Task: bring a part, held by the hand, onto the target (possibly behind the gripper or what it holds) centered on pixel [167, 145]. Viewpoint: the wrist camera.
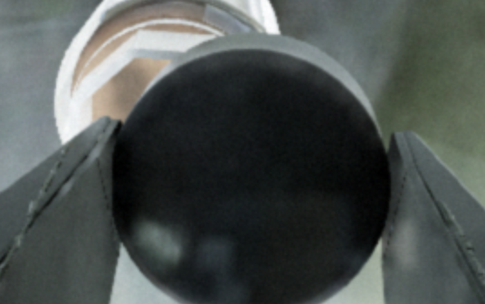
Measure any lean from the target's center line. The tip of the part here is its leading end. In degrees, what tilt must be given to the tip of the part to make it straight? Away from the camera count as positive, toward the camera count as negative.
-4°

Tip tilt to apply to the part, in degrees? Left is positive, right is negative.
+4°

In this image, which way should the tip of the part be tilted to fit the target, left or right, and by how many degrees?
Left, 4 degrees

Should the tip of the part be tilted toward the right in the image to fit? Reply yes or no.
no

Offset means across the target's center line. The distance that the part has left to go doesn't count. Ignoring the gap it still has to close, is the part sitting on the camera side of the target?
Yes

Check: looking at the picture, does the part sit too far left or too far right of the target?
Too far right

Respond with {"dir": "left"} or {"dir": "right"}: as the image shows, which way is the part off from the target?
{"dir": "right"}

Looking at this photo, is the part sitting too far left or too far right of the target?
It's sitting too far right.
